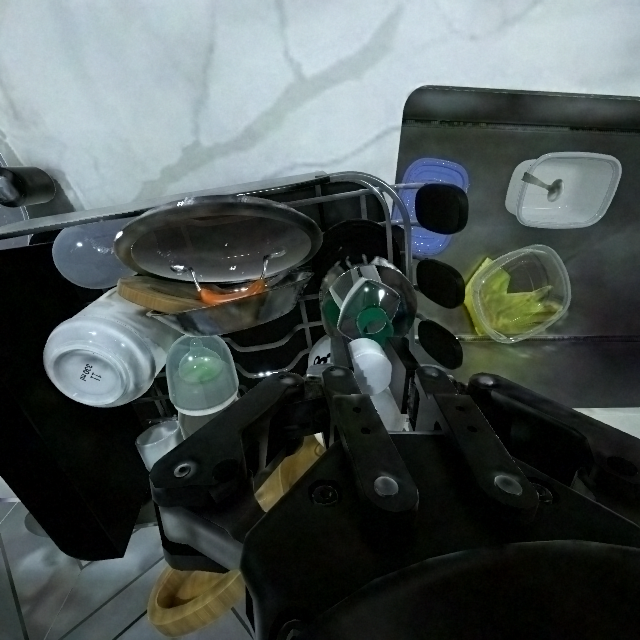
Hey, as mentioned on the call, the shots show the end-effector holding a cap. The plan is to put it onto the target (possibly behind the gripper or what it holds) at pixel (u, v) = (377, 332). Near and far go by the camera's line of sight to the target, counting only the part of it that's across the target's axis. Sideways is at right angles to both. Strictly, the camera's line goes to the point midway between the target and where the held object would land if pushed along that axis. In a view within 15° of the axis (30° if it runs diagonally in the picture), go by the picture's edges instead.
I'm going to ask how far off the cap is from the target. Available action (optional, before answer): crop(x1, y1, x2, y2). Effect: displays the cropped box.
crop(300, 280, 430, 410)
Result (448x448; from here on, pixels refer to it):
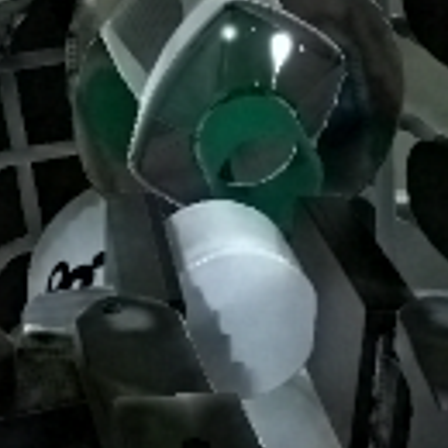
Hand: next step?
Swing the cap's back end 3° left and 7° farther from the camera, pivoting on its leading end. Move the cap 13 mm right and 9 mm farther from the camera. Then push it straight on.
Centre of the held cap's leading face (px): [213, 272]
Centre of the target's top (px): [267, 181]
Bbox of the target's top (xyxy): [211, 131, 322, 230]
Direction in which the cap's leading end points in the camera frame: [-0.06, -0.30, 0.95]
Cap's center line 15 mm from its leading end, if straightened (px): [232, 330]
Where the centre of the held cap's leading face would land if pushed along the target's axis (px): [179, 165]
